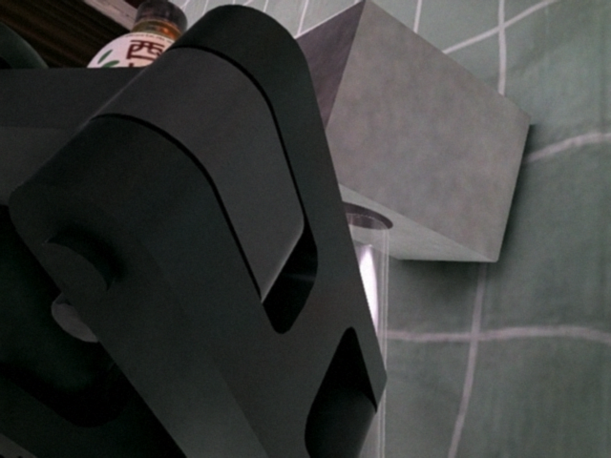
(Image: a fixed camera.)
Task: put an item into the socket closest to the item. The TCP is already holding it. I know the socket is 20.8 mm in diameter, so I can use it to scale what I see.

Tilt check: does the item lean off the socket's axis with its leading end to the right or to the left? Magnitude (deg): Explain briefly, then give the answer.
Leading end at (348, 230)
10 mm back along its center line: (346, 267)
If it were straight, that would be at (337, 268)
The difference has a component of 8.5 px to the right
At about 4.09 px/mm, that's 8.5 / 4.09 = 2.1 mm
Its tail end leans asin(2.1 / 10) = 12° that way, so its leading end points to the left
Final answer: left, 12°

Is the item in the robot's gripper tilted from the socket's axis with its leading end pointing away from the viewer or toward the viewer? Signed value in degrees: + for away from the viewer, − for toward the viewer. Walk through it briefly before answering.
If it were straight, the item would be seen about 77° from end-on
It's seen about 66° from end-on
Its tail end leans 77 - 66 = 11° toward the viewer, so its leading end points away from the viewer
Final answer: 11

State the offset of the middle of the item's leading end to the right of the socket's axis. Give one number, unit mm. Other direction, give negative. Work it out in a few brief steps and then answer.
Leading end at (348, 230), socket at (352, 215)
Gap along the axis ≈ 3.9 mm
Pushed straight in, it lands at (352, 215)
Its miss has a component of 0.5 px to the right
Scale that way ≈ 3.99 px/mm
Offset = 0.5 / 3.99 = 0.1 mm
Final answer: 0.1
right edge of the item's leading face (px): (388, 233)
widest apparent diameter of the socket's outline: 83 px
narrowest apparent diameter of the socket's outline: 21 px
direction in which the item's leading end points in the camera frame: [0.08, -0.91, 0.41]
